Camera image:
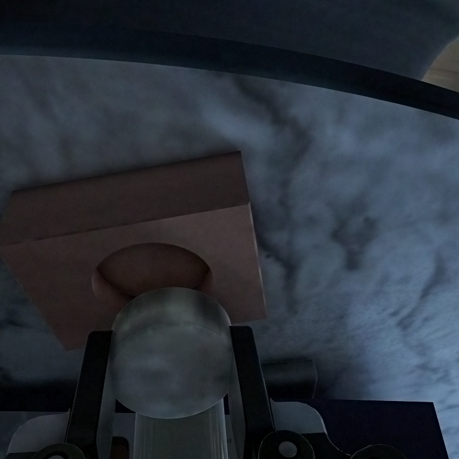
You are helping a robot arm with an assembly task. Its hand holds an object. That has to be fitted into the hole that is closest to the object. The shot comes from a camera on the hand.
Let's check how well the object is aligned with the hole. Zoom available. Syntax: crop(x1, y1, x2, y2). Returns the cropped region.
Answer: crop(30, 180, 280, 430)
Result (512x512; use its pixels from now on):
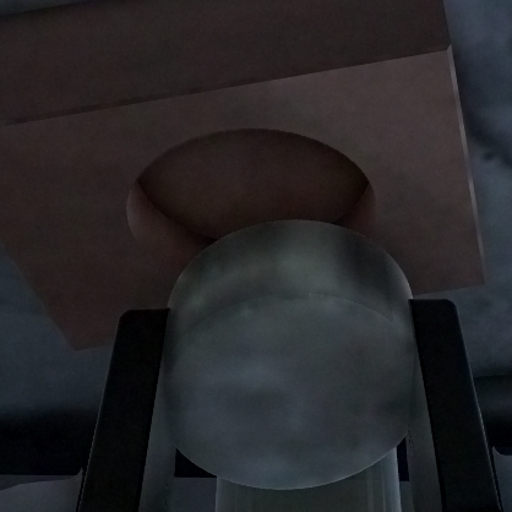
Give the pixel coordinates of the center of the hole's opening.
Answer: (253, 216)
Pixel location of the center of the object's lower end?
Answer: (291, 319)
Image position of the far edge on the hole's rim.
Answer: (254, 290)
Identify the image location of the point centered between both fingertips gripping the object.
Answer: (292, 348)
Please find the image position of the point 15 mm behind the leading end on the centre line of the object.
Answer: (293, 392)
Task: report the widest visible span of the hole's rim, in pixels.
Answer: 250 px
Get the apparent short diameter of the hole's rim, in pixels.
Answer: 161 px
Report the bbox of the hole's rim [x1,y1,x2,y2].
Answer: [126, 128, 376, 290]
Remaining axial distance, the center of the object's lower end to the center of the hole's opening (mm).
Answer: 12.3 mm
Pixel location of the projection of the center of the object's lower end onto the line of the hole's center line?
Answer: (251, 282)
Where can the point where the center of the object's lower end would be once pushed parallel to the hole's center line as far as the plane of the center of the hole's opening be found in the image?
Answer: (291, 253)
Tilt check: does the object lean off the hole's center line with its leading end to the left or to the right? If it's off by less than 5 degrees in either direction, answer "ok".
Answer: ok
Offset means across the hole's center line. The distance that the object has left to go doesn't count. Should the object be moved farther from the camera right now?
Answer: No
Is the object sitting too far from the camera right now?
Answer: Yes
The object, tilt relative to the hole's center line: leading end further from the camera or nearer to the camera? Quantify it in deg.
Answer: Further, 14 degrees
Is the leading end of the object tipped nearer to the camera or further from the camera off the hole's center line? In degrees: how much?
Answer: Further, 14 degrees
